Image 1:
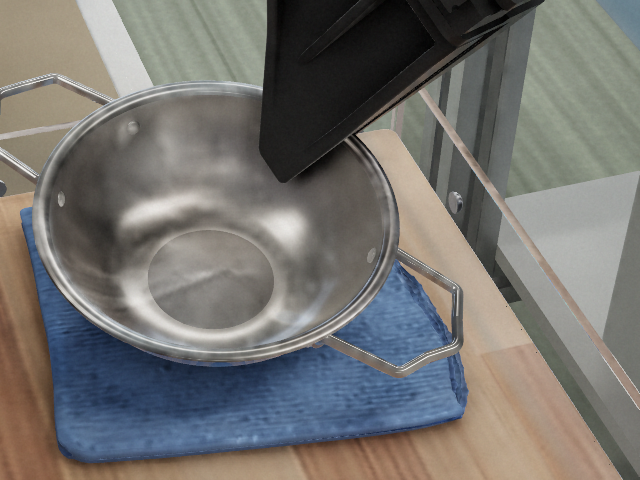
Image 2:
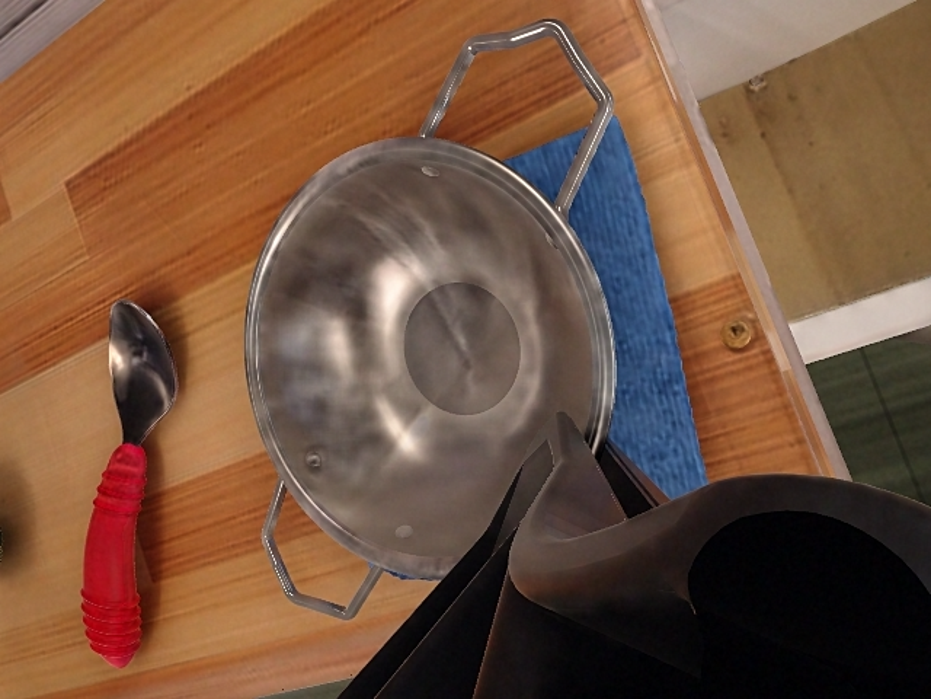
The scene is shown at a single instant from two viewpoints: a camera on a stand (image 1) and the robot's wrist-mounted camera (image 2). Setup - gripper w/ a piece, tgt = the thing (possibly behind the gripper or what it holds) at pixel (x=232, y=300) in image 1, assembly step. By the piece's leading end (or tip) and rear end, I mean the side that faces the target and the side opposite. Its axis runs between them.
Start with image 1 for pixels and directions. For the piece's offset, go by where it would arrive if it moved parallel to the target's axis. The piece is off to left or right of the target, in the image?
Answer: Left
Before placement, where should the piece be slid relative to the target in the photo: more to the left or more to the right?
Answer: It should be slid more to the right.
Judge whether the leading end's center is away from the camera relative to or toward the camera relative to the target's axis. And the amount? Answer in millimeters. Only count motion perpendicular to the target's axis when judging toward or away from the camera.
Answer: toward, 2.6 mm
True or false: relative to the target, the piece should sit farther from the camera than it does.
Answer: True
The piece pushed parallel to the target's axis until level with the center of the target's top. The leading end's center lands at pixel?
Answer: [210, 306]
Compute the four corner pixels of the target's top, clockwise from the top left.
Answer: [19, 203], [371, 166], [470, 409], [62, 465]
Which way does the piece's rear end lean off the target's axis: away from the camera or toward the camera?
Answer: toward
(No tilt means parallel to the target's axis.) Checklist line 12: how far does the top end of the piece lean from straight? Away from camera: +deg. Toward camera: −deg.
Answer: -9°
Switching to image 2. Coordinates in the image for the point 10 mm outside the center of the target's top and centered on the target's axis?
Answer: [470, 372]
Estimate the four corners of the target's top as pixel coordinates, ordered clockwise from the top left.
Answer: [284, 235], [622, 110], [730, 535], [368, 579]
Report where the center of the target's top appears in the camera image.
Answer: [482, 368]
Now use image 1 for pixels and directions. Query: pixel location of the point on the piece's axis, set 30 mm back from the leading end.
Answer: [216, 209]
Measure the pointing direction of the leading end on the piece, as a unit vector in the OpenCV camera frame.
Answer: [-0.10, 0.64, 0.76]
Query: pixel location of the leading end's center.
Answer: [210, 279]
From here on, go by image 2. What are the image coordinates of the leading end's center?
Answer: [459, 349]
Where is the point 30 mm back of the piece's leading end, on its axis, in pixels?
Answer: [393, 364]
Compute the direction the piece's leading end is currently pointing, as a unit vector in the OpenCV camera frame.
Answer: [0.48, -0.11, 0.87]
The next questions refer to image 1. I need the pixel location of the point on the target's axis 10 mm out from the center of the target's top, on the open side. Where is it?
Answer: [233, 274]
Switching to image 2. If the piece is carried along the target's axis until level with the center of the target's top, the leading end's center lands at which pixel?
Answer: [472, 346]
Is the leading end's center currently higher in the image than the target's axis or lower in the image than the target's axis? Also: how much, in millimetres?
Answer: higher, 6.7 mm
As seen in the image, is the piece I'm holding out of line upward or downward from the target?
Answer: upward
